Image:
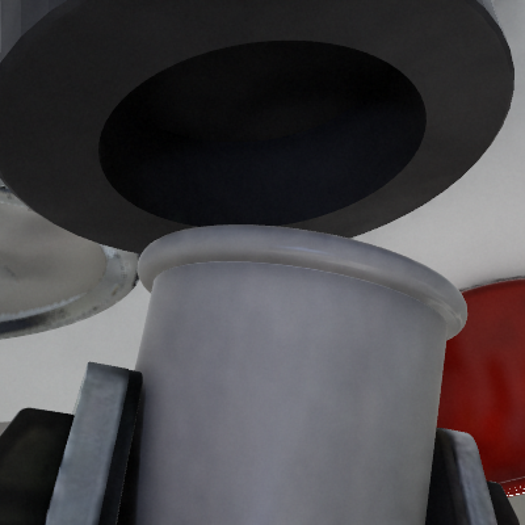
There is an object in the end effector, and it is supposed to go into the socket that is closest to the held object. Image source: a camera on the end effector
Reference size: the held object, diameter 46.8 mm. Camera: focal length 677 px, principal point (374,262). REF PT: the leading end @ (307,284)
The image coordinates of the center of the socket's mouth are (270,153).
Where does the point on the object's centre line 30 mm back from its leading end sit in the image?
(271,500)
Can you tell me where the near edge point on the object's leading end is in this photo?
(293,221)
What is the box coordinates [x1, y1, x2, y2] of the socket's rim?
[98, 40, 425, 228]
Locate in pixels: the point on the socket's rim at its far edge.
(284,224)
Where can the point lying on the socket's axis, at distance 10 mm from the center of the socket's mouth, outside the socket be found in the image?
(280,209)
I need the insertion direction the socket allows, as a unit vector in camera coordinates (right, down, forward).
[-0.21, -0.90, 0.38]
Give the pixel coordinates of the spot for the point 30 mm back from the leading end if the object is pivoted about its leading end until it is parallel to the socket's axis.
(346,497)
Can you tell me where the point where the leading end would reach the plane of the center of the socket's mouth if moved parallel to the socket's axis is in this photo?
(283,155)
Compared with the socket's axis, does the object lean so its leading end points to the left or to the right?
right
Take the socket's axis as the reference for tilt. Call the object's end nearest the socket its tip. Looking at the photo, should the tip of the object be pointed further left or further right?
It should be pointed further left.
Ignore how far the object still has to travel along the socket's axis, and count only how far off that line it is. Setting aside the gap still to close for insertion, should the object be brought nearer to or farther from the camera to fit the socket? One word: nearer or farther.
nearer
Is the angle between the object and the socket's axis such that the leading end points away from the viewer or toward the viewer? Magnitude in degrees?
toward, 3.5 deg
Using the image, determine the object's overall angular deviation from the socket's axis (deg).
19.3 deg
